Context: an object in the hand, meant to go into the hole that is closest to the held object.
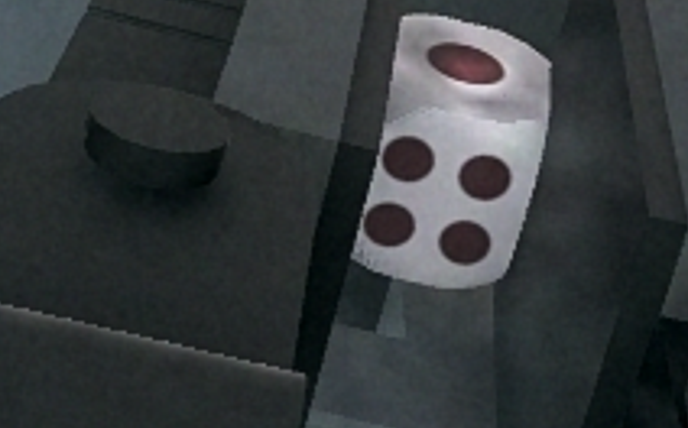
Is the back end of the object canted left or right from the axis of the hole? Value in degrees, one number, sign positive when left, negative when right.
0
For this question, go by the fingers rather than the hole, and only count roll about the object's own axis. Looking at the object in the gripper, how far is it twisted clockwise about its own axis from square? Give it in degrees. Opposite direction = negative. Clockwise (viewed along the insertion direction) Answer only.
-1
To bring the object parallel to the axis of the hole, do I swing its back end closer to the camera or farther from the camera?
farther
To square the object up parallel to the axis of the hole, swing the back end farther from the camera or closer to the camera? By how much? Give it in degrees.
15° farther
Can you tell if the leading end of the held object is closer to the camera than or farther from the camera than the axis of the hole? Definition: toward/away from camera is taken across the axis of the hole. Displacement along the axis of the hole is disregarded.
farther
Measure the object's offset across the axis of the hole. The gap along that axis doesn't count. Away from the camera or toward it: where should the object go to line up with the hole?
Toward it
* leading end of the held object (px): [415, 232]
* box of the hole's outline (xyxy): [169, 208, 405, 340]
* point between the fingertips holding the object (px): [457, 126]
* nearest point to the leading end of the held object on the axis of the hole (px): [306, 212]
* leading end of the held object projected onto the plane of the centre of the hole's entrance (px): [398, 290]
